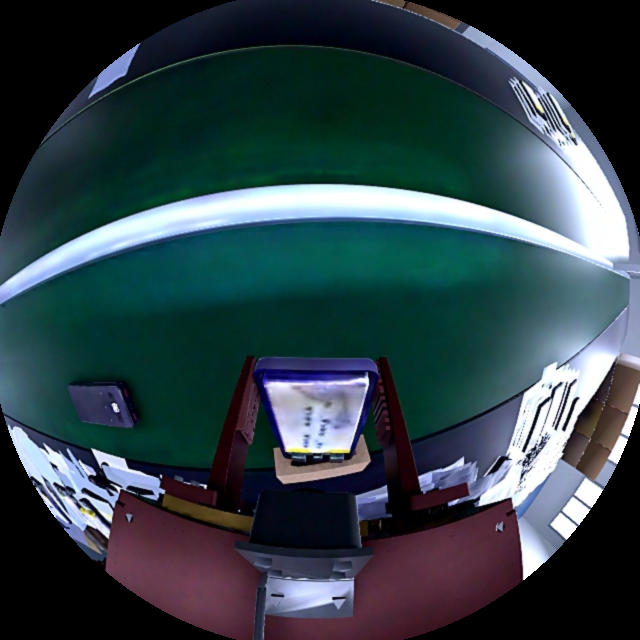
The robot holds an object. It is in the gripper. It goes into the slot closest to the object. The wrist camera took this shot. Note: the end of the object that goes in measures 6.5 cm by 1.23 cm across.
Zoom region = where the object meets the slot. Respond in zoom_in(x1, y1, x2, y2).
zoom_in(230, 330, 390, 490)
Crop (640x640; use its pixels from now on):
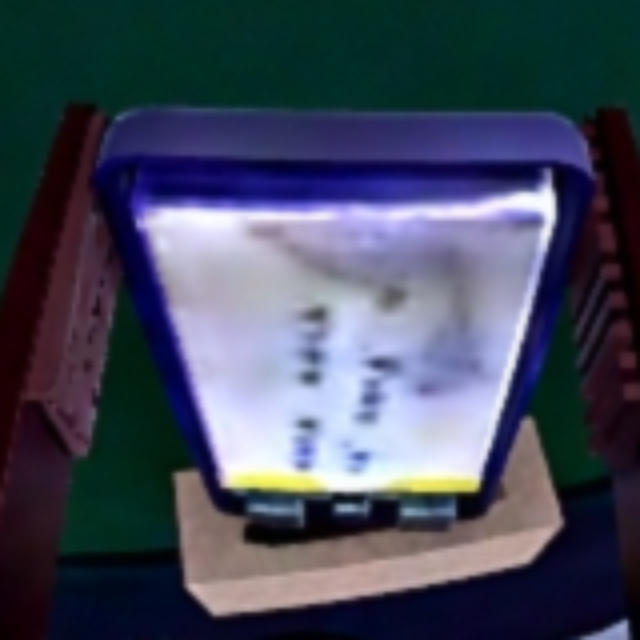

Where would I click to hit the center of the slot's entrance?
[369, 505]

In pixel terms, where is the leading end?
[350, 509]

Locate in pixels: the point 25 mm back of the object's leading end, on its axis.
[350, 474]

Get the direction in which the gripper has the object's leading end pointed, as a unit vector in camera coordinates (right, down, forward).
[0.00, 0.80, 0.60]

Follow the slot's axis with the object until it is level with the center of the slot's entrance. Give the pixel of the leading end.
[350, 509]

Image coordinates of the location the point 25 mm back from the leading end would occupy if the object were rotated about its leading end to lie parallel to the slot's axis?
[351, 482]

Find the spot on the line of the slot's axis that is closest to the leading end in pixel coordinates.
[369, 505]

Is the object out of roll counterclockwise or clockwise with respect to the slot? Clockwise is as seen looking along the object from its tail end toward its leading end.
clockwise

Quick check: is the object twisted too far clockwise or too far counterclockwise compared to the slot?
clockwise

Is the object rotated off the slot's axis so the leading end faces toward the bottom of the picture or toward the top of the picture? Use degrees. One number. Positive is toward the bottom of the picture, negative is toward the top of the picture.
4

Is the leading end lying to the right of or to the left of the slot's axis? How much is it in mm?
4.6 mm left

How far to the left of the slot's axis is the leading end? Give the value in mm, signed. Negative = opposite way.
4.6

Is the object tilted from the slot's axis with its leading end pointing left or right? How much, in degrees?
1 degree right

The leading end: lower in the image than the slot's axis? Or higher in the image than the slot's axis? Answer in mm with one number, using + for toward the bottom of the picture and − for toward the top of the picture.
1.1
